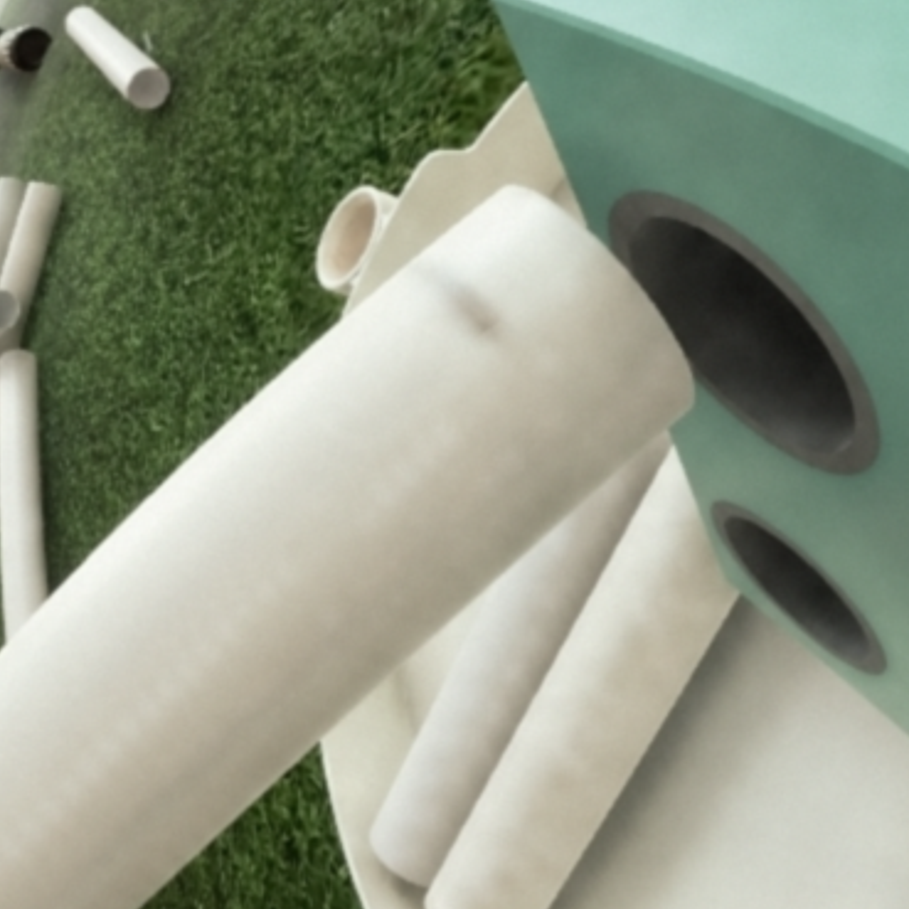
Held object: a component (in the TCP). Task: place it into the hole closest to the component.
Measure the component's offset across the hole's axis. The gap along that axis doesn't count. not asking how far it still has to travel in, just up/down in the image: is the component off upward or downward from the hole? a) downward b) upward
b
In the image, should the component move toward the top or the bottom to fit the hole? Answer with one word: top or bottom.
bottom
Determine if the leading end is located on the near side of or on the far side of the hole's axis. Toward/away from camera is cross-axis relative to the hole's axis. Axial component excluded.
far side
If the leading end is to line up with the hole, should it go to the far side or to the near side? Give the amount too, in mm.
5.5 mm to the near side
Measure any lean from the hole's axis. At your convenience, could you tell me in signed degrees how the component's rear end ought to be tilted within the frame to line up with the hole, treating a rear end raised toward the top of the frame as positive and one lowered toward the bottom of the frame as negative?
-2°
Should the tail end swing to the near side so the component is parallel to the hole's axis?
yes
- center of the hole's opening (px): (737, 339)
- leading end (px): (596, 298)
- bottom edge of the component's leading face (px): (690, 407)
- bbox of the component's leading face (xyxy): [501, 183, 697, 408]
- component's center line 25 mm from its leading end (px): (408, 459)
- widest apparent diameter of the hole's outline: 305 px
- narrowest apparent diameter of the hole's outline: 115 px
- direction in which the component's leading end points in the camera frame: [0.74, -0.67, 0.06]
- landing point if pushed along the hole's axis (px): (639, 261)
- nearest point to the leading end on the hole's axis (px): (694, 379)
